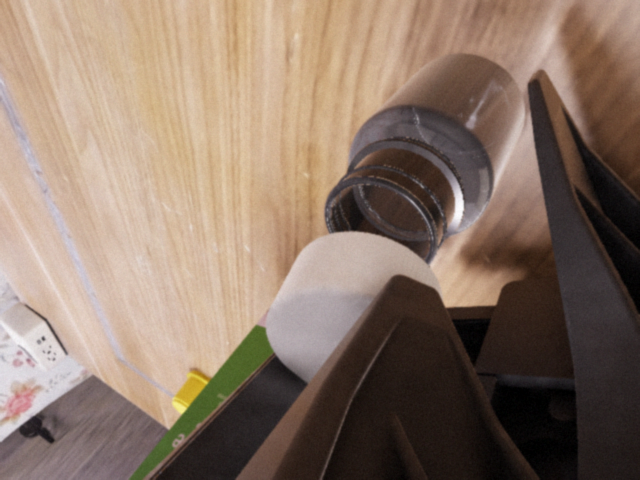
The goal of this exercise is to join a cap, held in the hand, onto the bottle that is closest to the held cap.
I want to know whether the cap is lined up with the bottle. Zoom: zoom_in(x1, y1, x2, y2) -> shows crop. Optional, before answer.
zoom_in(280, 140, 540, 400)
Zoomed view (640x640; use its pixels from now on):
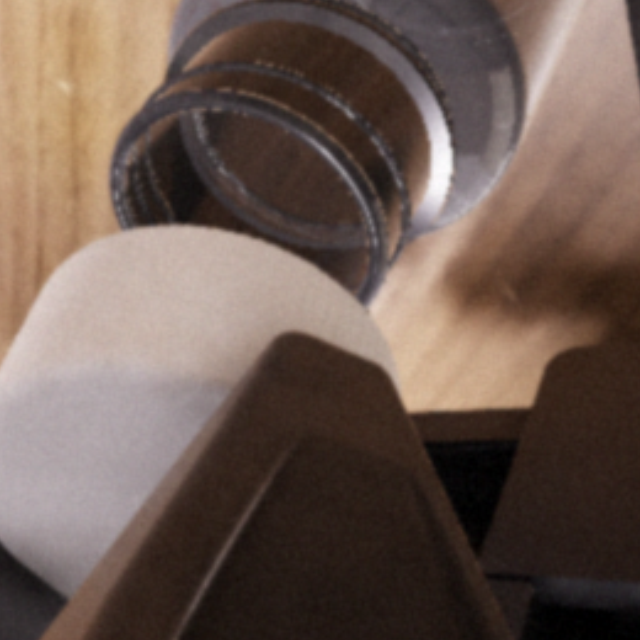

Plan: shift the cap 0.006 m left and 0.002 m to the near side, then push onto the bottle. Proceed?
Not yet. Swing the cap's tail end 10.1° left and 7.9° to the far side, pivoting on its leading end. Then make that move, and slide it straight on.
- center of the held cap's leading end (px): (208, 375)
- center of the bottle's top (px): (237, 227)
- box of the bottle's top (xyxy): [105, 94, 386, 342]
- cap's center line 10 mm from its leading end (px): (183, 450)
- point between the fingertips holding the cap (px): (163, 448)
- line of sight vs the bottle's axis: 45.4°
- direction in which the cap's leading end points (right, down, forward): [0.30, -0.60, 0.74]
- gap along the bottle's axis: 0.018 m
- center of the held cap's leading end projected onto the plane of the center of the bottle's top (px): (277, 267)
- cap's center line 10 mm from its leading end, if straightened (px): (161, 447)
